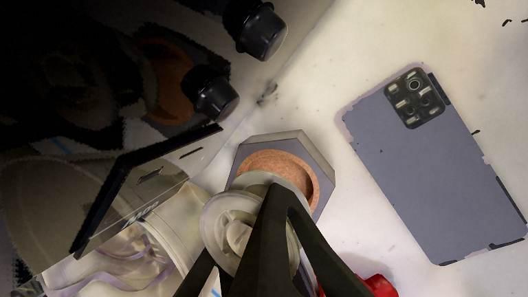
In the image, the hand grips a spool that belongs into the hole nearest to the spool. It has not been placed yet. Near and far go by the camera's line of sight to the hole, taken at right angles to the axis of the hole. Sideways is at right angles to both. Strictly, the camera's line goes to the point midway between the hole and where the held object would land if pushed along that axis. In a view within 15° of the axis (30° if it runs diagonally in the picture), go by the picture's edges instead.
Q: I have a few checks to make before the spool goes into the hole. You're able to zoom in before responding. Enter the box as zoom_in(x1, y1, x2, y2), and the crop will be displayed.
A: zoom_in(180, 90, 360, 270)
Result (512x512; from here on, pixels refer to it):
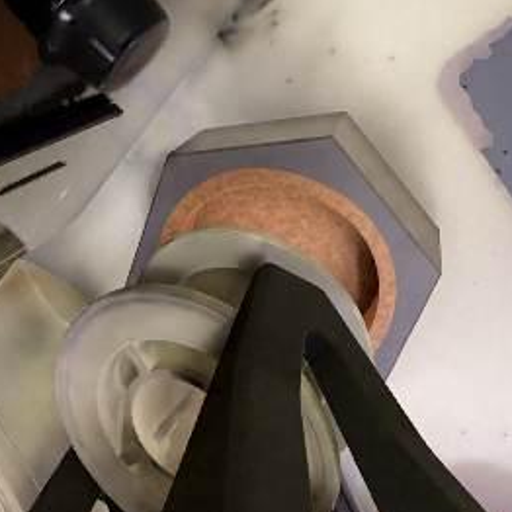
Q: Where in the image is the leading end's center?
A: (245, 347)
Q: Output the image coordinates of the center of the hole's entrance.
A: (270, 283)
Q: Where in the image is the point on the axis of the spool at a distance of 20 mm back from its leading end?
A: (204, 397)
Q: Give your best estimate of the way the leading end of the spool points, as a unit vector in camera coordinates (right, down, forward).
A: [0.42, -0.25, 0.87]
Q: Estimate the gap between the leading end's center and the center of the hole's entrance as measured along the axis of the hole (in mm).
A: 39
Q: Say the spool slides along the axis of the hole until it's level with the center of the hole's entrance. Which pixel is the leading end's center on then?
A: (280, 274)
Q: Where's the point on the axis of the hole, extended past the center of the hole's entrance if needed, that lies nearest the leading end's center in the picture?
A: (234, 357)
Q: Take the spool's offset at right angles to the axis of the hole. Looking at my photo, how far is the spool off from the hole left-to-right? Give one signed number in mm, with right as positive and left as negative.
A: +1 mm
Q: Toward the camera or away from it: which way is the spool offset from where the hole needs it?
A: Toward
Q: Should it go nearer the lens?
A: No
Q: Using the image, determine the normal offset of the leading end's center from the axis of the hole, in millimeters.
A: 4
